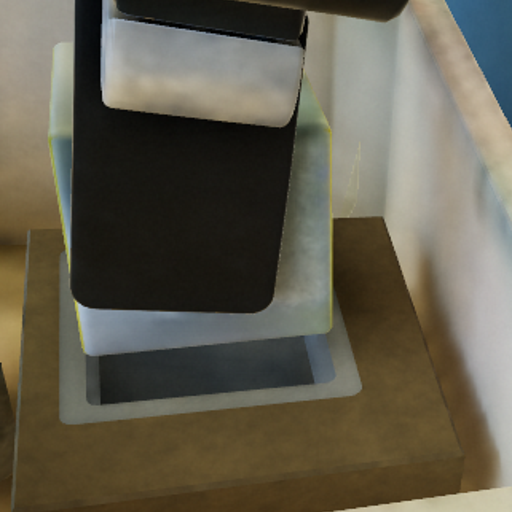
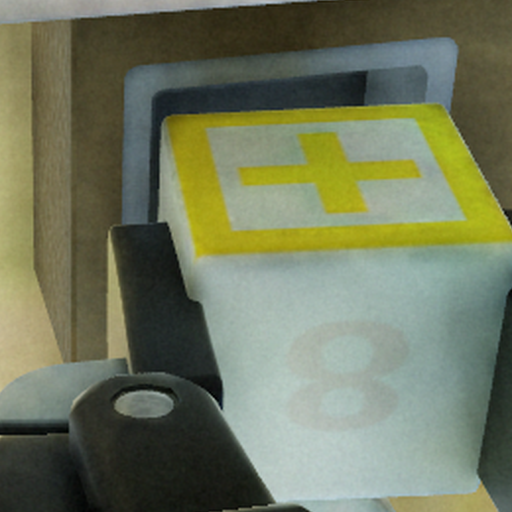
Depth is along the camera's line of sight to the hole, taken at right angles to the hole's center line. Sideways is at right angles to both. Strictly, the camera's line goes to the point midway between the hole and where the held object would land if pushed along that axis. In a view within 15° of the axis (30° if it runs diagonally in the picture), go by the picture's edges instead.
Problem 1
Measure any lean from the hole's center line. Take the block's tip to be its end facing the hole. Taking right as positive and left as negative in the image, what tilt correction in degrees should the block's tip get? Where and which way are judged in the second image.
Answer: -7°
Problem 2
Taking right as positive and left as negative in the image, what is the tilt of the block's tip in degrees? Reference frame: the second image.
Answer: 7°
